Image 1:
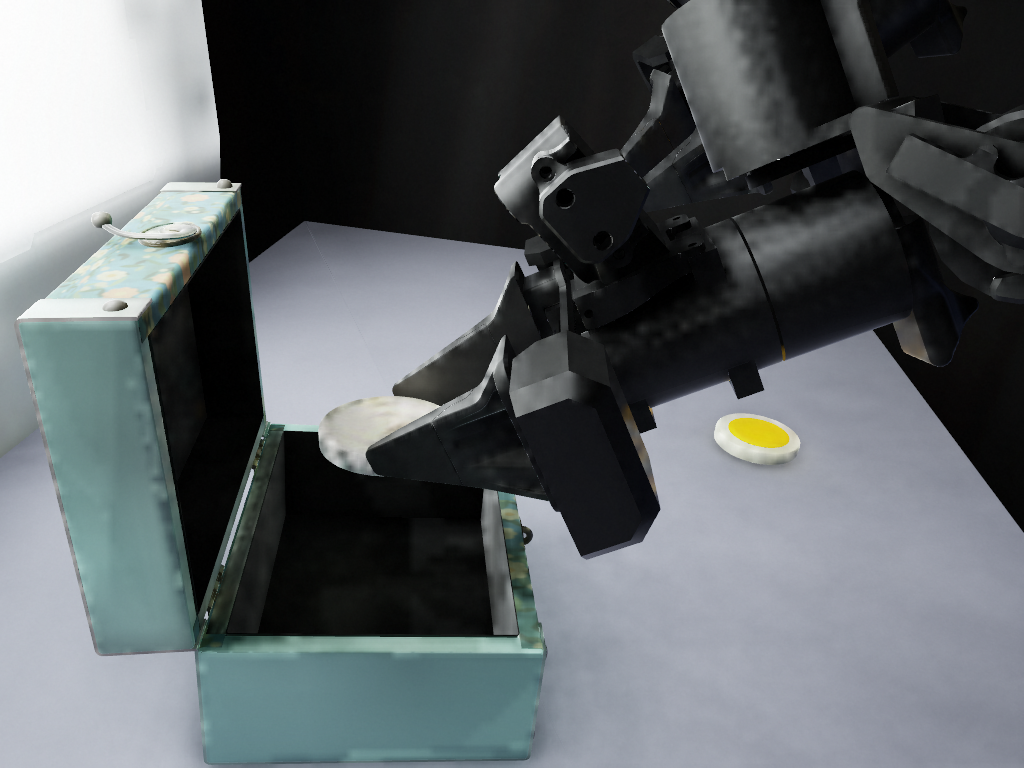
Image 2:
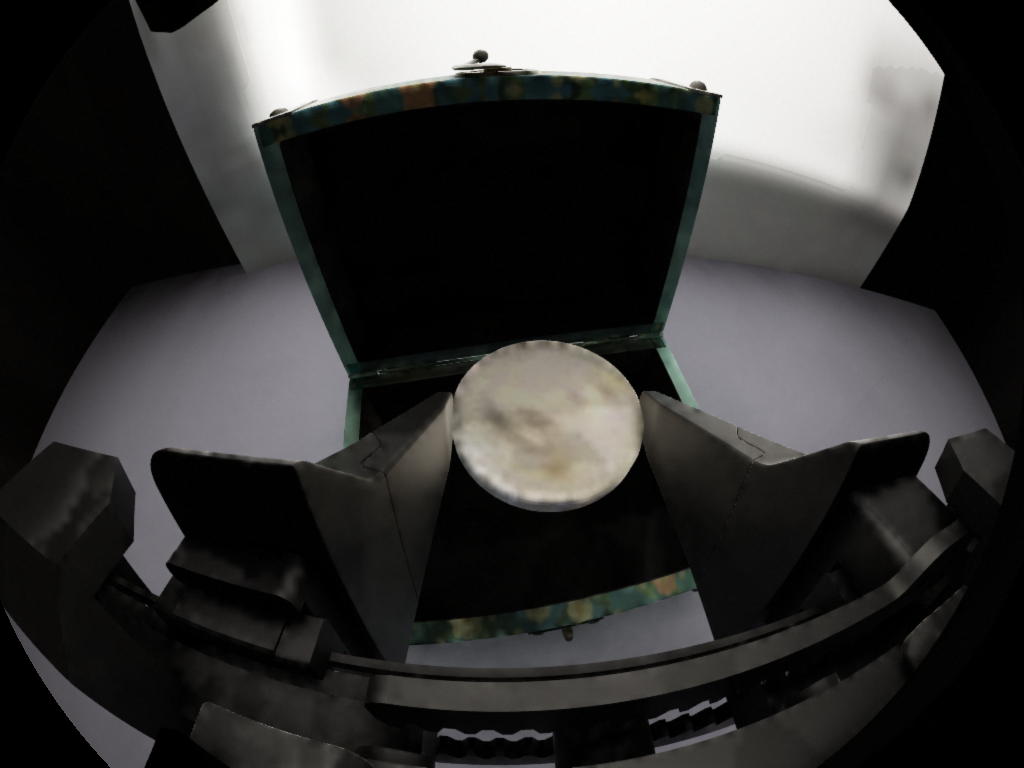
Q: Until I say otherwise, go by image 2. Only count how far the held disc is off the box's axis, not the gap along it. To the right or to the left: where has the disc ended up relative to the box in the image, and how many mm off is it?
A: To the right, 1.8 mm
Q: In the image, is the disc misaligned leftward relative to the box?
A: No
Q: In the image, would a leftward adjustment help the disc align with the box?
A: Yes
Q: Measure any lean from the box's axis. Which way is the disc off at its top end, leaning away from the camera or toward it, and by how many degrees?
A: Away from the camera, 3°
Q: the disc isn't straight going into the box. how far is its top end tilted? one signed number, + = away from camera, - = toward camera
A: +3°
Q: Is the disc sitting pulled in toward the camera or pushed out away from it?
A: Pulled in toward the camera, 0.7 mm.
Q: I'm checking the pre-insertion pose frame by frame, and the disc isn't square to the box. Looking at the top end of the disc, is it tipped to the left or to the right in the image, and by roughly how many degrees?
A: To the right, about 2°
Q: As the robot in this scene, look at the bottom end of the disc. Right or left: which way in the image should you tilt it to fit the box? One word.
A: right
